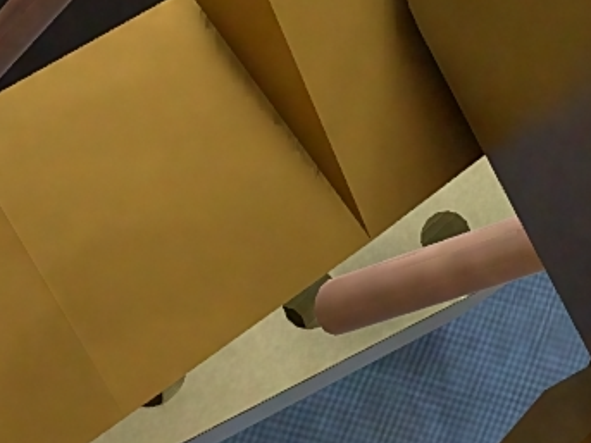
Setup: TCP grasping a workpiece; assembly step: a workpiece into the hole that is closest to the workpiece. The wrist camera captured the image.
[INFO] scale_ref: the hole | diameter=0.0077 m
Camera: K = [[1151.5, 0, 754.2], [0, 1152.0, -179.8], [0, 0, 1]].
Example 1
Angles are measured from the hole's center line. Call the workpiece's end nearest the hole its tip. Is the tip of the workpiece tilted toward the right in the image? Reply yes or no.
no

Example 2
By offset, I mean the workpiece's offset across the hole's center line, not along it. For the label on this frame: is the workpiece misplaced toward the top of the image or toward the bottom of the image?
Bottom

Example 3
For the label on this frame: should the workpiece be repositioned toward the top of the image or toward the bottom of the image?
Top

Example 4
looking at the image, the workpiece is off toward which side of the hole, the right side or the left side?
the right side

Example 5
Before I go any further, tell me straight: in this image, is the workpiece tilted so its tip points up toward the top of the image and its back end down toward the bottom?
No

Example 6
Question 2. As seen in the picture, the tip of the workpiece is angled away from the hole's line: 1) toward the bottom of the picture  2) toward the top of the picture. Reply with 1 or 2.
1

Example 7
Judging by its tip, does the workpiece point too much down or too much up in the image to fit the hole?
down
